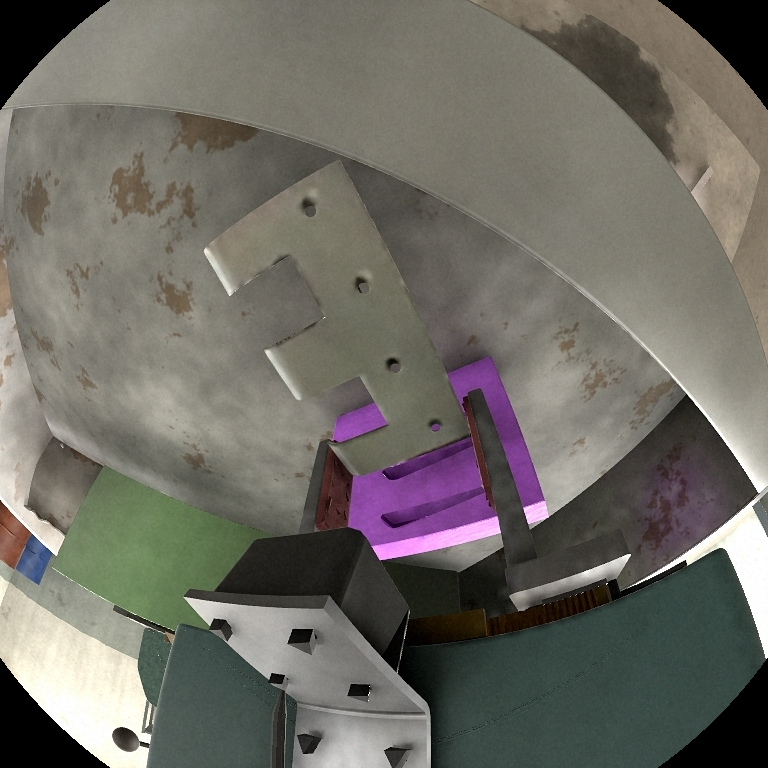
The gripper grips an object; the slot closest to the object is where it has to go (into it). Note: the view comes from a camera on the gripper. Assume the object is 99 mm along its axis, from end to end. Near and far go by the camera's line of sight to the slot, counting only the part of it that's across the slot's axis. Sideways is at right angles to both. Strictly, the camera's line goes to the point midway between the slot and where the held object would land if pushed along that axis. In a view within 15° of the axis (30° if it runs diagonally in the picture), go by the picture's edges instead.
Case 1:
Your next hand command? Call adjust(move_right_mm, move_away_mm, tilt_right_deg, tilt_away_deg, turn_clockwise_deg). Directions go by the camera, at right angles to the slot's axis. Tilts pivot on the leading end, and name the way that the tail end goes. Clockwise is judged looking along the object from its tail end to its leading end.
adjust(-3.7, -4.6, -6, -7, 0)
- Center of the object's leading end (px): (407, 458)
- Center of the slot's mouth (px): (437, 508)
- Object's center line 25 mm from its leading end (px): (377, 408)
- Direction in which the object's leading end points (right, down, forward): [0.44, 0.80, 0.41]
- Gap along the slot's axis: 31.3 mm
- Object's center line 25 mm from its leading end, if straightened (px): (374, 416)
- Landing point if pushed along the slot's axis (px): (438, 497)
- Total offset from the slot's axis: 5.9 mm
